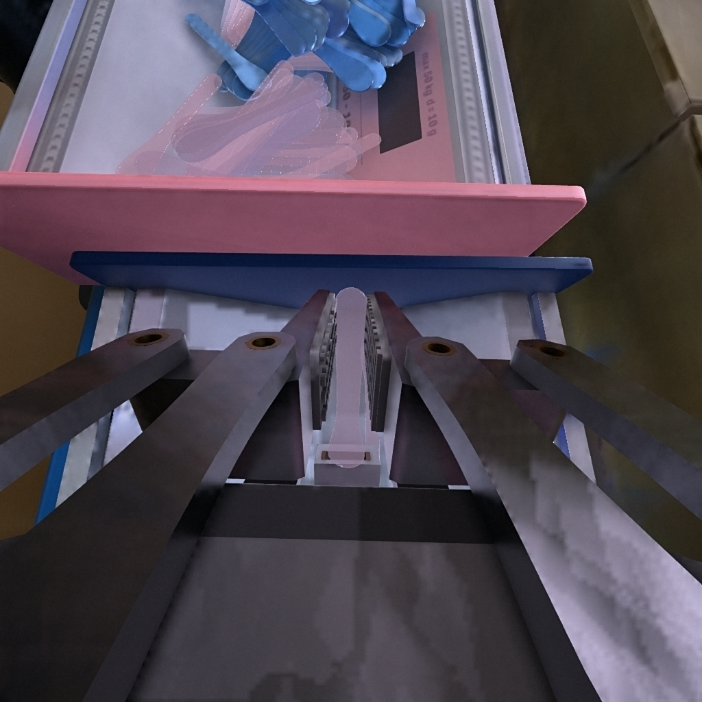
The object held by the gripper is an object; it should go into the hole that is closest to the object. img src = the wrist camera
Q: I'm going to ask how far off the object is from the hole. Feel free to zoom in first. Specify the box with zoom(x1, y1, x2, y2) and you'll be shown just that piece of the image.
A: zoom(230, 310, 430, 510)
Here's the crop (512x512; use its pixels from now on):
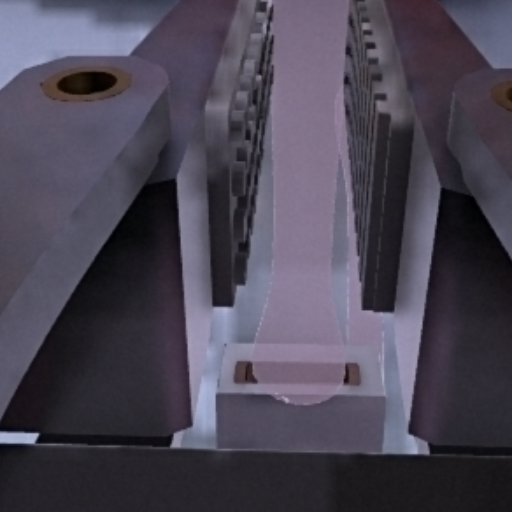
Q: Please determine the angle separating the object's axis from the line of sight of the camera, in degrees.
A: 30°
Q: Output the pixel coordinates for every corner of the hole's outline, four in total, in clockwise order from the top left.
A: (246, 362), (348, 364), (349, 383), (244, 381)
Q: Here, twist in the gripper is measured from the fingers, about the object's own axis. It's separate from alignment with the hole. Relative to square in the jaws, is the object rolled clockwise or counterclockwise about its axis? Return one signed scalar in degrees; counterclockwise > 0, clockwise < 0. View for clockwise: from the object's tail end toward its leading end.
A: -5
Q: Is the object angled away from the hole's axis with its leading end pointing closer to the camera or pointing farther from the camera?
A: Farther
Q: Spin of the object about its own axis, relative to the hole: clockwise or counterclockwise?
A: Clockwise
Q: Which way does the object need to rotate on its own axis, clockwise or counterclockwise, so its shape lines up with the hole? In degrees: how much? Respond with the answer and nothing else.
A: Counterclockwise, 6°
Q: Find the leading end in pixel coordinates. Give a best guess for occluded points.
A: (297, 402)
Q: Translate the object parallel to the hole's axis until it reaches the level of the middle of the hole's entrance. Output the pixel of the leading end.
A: (297, 406)
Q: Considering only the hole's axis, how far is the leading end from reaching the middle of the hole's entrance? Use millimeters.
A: 1 mm
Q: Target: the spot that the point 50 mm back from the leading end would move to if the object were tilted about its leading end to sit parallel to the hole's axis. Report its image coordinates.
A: (301, 224)
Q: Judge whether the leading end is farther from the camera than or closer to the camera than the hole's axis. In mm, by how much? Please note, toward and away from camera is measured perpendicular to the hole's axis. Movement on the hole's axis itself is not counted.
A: Closer, 12 mm
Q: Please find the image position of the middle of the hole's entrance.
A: (297, 372)
